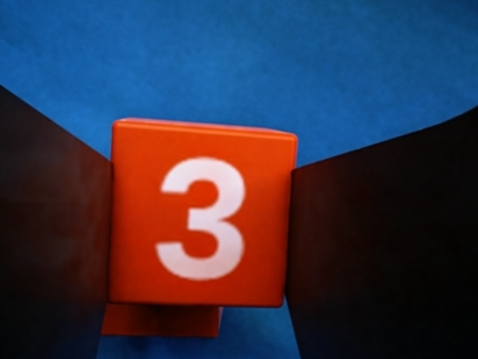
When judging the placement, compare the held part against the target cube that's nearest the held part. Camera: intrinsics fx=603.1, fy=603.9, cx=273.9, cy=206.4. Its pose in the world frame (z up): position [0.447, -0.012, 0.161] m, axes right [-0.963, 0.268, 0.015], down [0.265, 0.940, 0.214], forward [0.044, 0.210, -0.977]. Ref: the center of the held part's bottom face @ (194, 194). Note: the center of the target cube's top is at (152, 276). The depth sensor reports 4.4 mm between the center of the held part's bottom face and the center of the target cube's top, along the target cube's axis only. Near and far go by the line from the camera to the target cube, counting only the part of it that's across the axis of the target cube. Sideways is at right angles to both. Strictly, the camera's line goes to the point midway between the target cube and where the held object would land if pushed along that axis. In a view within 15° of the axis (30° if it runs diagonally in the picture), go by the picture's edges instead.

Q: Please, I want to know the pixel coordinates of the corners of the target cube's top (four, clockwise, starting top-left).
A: (82, 209), (219, 212), (218, 340), (87, 337)
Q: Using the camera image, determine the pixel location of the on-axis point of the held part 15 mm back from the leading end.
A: (197, 205)
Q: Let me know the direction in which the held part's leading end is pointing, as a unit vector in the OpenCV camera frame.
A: [-0.17, -0.16, 0.97]
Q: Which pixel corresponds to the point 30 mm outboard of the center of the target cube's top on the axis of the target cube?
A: (121, 332)
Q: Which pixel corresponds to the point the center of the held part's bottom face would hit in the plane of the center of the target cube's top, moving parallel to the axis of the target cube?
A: (196, 190)
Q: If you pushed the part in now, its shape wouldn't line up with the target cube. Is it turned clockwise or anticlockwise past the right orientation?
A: It's turned clockwise past it.
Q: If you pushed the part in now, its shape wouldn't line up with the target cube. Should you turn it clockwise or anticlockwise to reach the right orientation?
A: Turn it anticlockwise.
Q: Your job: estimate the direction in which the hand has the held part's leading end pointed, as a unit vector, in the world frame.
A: [0.16, 0.01, -0.99]
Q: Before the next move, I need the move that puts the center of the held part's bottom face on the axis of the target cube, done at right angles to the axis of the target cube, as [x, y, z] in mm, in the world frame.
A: [15.4, 16.0, 0.0]
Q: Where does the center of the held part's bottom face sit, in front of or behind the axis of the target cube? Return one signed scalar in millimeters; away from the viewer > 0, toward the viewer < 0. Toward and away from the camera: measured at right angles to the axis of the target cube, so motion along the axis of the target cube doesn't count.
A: -22.2
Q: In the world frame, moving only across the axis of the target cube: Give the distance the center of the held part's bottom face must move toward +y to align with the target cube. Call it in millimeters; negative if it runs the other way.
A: 16.0
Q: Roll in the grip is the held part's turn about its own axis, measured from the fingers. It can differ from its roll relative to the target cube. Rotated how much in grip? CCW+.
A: -2°
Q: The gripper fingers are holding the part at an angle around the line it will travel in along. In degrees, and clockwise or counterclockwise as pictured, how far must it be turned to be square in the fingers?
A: 2 degrees, counterclockwise
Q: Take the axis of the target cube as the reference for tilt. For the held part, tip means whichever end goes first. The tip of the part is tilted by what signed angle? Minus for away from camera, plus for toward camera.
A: -7°
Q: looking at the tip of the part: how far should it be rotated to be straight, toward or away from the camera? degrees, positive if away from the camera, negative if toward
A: -7°
